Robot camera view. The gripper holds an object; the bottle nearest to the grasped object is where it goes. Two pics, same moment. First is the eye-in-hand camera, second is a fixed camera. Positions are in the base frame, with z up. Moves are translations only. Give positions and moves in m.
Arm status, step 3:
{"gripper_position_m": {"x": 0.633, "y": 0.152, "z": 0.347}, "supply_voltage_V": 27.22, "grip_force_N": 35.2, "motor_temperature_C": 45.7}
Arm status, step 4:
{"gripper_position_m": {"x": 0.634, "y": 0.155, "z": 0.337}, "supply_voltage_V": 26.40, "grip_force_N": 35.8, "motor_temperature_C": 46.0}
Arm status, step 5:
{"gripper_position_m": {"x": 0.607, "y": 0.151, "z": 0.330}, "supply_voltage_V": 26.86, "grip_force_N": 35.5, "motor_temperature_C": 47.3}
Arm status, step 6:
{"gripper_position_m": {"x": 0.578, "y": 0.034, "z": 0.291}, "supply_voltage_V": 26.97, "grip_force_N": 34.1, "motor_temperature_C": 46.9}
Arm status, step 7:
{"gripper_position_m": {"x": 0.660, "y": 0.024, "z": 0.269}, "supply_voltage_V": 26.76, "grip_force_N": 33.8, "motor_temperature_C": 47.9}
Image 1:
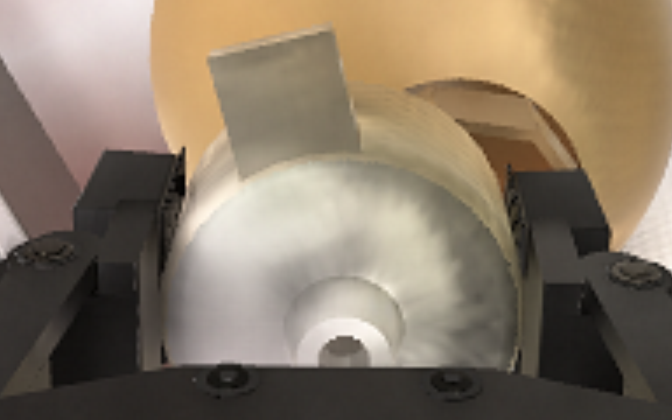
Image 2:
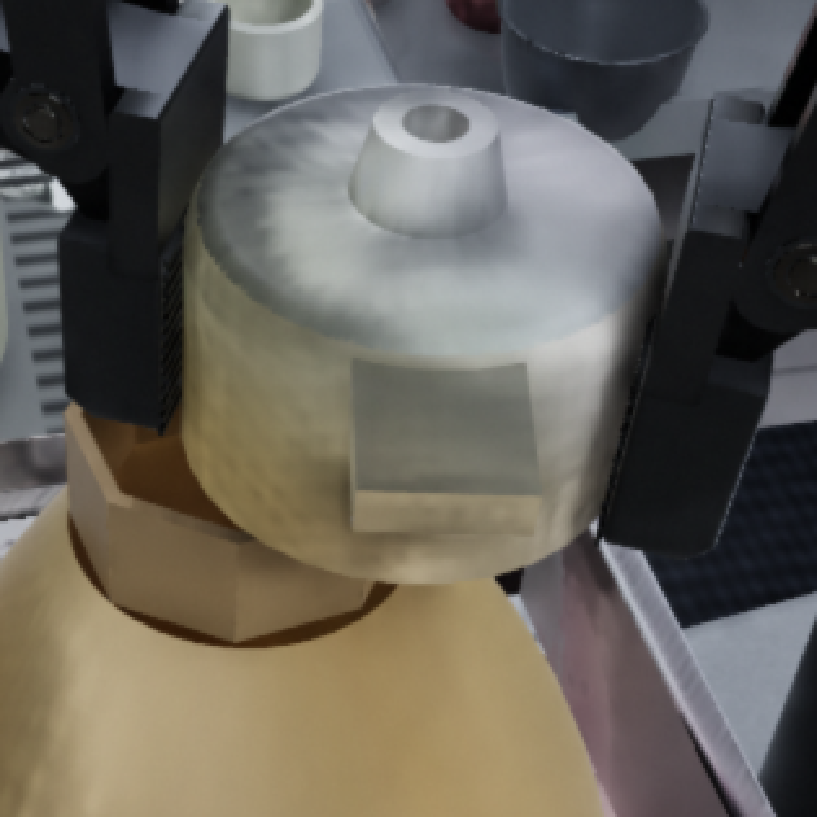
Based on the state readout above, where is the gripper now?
{"x": 0.660, "y": 0.024, "z": 0.269}
